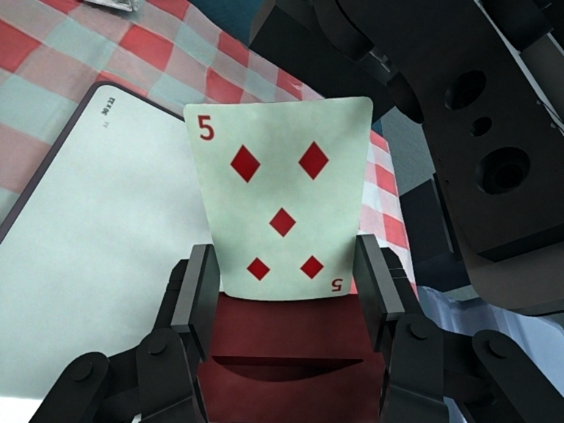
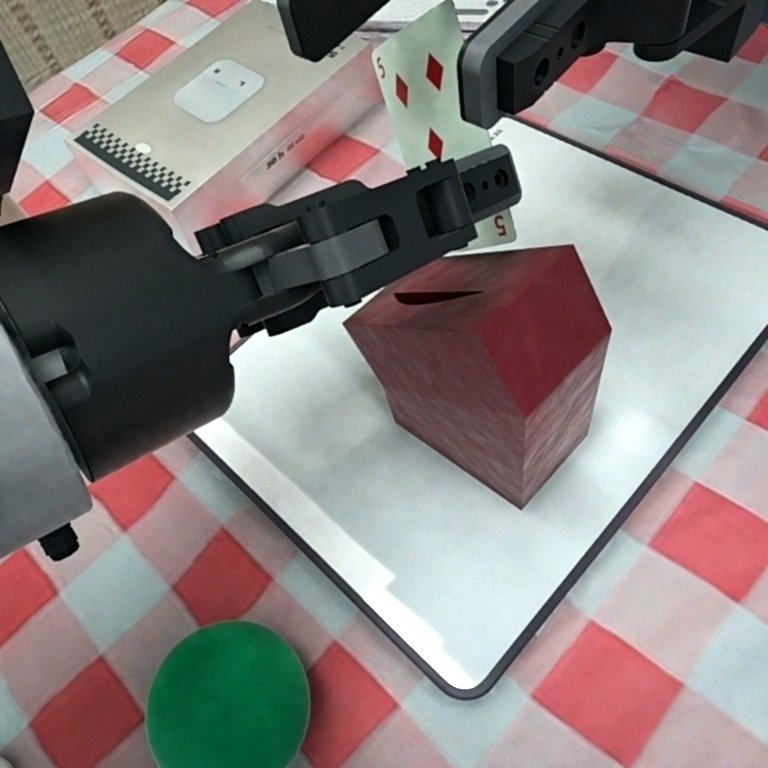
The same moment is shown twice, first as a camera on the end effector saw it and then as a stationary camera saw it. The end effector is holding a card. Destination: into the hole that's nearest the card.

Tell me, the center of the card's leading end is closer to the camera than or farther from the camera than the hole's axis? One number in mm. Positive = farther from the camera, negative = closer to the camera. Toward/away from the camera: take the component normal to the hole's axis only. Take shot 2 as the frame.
+15

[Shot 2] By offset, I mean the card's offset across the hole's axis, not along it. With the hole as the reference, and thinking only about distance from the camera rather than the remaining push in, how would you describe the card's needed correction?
Closer to the camera

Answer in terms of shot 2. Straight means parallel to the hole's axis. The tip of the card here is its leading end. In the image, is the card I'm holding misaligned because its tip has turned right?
No

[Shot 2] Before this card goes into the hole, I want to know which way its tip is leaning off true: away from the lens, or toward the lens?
Toward the lens

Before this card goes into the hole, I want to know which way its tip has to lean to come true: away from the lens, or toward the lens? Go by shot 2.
Away from the lens
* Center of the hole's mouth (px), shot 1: x=286, y=369
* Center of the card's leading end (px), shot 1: x=286, y=297
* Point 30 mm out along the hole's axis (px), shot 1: x=285, y=347
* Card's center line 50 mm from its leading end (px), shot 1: x=281, y=205
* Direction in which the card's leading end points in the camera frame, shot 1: [0.04, 0.81, 0.59]
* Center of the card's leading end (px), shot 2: x=469, y=249
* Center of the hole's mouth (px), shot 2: x=427, y=298
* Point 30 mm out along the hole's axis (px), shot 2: x=389, y=234
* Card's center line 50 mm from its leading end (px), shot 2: x=433, y=126
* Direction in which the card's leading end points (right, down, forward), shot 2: [0.32, 0.91, 0.27]
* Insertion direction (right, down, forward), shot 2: [0.50, 0.77, 0.40]
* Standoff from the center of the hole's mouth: 4 mm
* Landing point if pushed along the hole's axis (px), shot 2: x=473, y=257
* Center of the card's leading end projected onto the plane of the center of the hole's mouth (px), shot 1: x=286, y=301
